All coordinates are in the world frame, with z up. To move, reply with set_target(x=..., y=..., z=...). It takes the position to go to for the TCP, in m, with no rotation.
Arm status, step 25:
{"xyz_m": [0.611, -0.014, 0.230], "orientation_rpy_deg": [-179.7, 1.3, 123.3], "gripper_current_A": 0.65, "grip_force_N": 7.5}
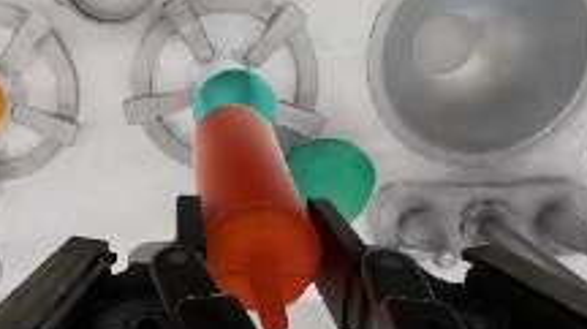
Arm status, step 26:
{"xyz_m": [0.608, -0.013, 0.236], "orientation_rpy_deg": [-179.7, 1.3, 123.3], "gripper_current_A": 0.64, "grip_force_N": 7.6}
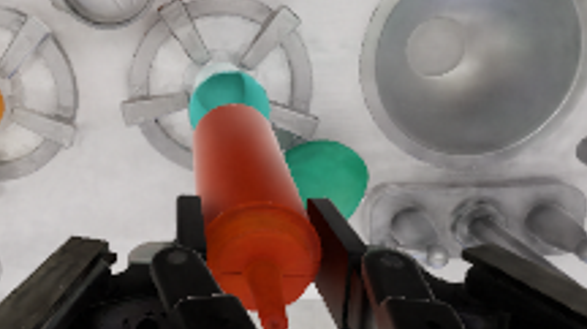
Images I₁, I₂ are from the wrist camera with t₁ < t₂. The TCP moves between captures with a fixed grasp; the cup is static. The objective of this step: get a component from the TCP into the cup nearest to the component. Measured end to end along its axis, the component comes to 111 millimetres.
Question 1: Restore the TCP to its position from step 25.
set_target(x=0.611, y=-0.014, z=0.230)
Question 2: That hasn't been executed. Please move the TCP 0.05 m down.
set_target(x=0.608, y=-0.013, z=0.186)
